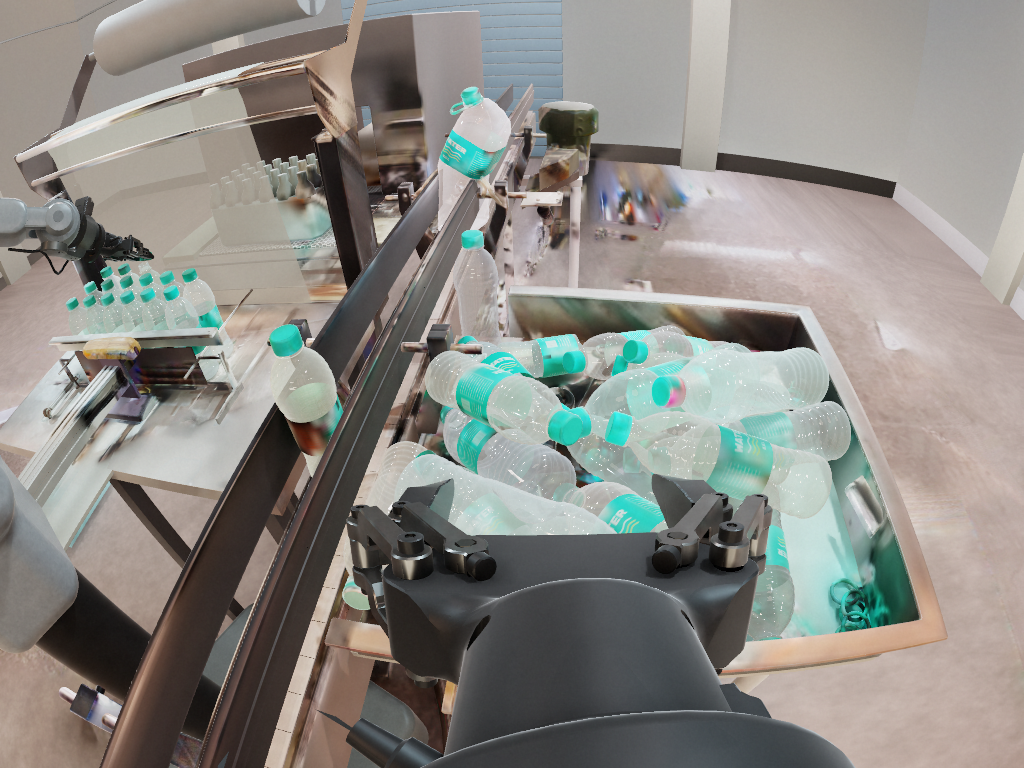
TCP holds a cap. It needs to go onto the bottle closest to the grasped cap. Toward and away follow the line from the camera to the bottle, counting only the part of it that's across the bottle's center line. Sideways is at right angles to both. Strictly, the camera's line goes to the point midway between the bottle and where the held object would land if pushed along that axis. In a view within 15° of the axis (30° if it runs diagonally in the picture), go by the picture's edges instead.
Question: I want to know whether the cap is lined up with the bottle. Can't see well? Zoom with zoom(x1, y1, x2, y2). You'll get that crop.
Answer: zoom(100, 210, 200, 310)
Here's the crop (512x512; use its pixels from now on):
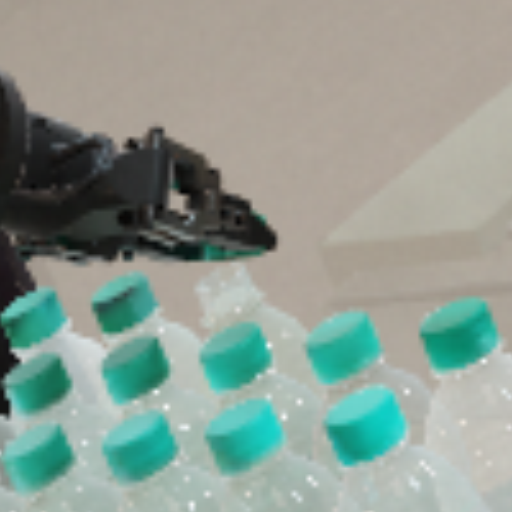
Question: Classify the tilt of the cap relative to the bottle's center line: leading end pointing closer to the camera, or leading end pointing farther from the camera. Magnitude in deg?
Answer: closer, 24 degrees
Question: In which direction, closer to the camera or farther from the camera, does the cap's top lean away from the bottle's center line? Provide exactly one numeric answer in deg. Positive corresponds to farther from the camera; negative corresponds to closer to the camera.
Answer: +24
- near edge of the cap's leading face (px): (238,251)
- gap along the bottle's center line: 9 mm
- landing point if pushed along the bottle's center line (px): (241,272)
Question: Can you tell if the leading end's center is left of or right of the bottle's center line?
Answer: right
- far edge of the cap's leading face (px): (231,260)
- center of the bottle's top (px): (220,276)
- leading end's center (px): (234,256)
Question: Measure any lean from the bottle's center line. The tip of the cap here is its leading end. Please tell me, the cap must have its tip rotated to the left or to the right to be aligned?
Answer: To the right.
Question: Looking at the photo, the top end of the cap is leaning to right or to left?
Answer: right
